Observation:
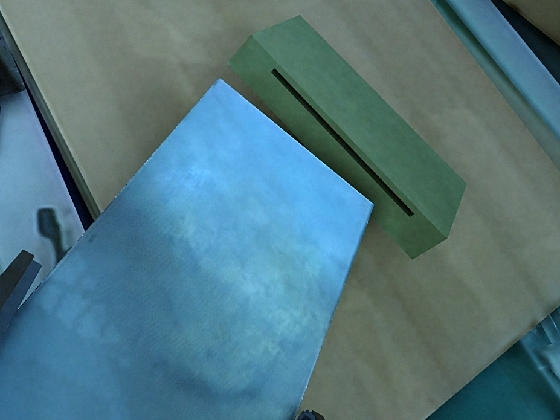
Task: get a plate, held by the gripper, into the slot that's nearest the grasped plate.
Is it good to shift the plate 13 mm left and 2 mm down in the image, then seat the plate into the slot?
No. That move goes the wrong way. Swing the plate's back end 2.8° left and 15.1° up in the image, pivoting on its leading end. Shift the plate 13 mm right and 2 mm down in the image. Then push it straight in.
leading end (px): [295, 141]
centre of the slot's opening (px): [340, 140]
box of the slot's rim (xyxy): [270, 68, 414, 217]
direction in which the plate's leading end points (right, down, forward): [0.47, -0.55, 0.69]
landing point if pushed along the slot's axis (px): [309, 129]
